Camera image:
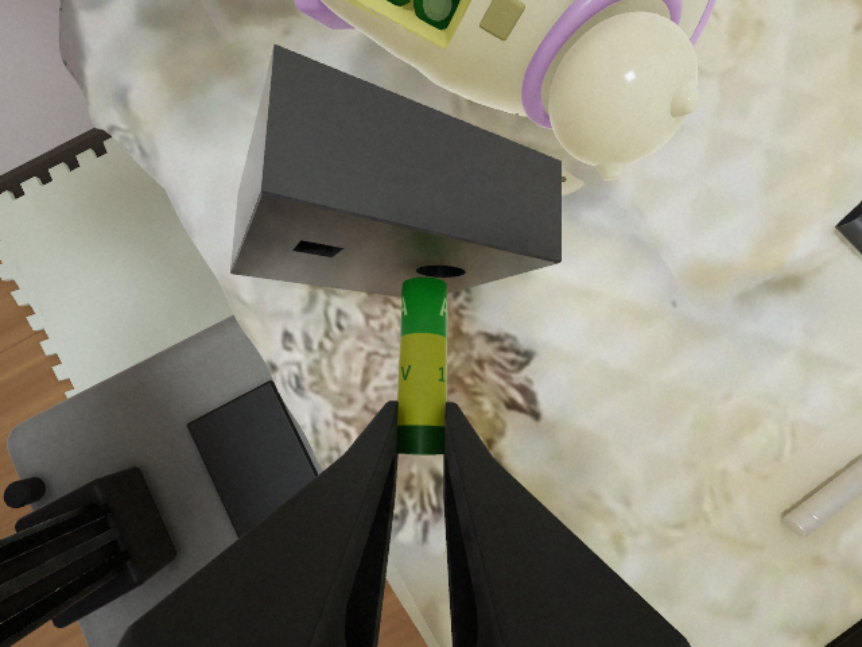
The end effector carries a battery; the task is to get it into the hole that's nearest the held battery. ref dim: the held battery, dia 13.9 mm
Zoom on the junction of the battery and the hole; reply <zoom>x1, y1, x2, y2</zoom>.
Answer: <zoom>280, 200, 550, 470</zoom>
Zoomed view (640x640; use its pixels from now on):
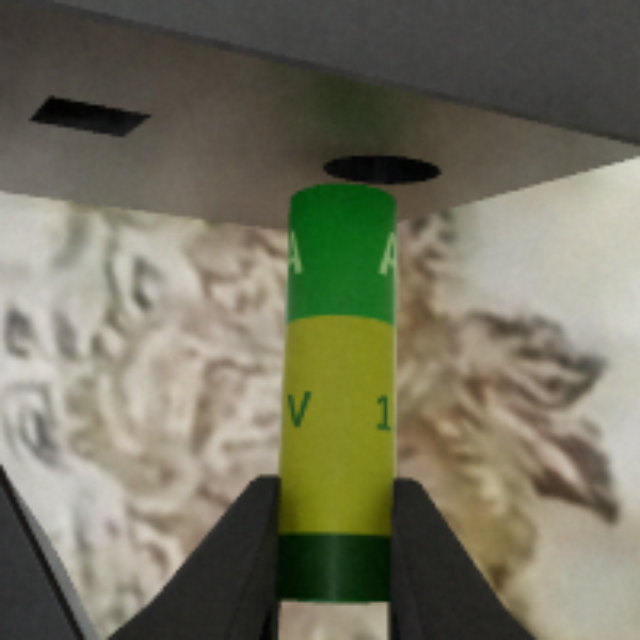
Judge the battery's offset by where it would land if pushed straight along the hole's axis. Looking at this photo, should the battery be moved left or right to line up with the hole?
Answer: It should be moved right.
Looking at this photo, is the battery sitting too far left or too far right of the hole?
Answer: It's sitting too far left.
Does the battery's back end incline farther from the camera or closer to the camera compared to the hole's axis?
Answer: Closer
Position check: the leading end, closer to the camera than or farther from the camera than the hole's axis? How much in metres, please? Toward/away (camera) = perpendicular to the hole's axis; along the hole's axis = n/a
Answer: 0.002 m closer
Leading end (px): (344, 195)
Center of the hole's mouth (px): (381, 170)
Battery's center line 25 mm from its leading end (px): (339, 383)
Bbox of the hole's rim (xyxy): [322, 155, 441, 184]
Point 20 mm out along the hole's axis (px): (376, 320)
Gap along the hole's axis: 0.004 m
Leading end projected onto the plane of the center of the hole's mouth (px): (345, 165)
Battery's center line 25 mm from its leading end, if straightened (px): (336, 387)
